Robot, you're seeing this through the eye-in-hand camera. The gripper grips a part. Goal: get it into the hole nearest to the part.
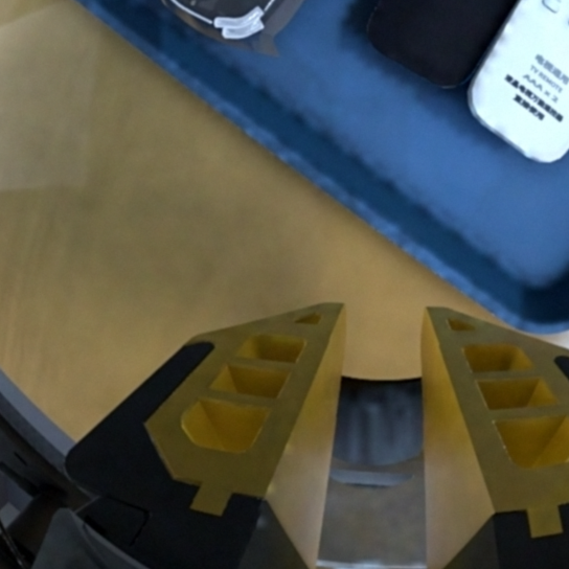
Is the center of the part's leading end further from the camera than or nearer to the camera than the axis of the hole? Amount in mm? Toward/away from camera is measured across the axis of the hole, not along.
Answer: further, 2.1 mm

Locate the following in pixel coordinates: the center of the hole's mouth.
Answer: (366, 479)

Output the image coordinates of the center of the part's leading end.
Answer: (366, 457)

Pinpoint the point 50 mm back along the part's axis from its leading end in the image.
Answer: (370, 393)

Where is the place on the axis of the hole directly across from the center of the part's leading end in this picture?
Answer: (367, 462)

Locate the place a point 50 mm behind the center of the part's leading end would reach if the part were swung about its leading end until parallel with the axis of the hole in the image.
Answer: (369, 396)

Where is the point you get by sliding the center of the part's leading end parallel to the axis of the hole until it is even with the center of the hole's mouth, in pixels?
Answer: (366, 475)
